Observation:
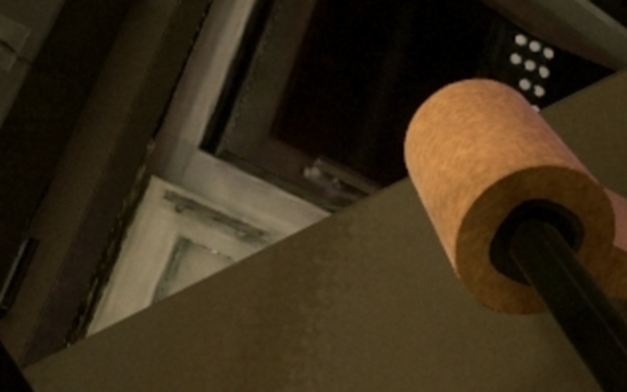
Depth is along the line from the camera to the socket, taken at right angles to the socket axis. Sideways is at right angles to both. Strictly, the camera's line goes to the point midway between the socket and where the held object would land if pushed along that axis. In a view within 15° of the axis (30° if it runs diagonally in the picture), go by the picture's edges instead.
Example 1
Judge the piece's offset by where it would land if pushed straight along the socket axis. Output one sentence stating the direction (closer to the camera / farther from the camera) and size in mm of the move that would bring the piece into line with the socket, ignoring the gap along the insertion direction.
Move it 3.6 mm farther from the camera.
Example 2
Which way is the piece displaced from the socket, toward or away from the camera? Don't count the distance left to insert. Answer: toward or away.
toward
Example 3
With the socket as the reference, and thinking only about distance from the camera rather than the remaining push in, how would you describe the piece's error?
Closer to the camera than the target
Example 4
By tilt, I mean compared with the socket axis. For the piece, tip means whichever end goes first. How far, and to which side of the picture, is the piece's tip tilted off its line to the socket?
2° to the left
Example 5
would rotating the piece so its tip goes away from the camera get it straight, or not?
yes
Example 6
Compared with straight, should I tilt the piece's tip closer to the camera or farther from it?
Farther from the camera.
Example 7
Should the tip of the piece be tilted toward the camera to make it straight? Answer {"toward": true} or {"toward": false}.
{"toward": false}
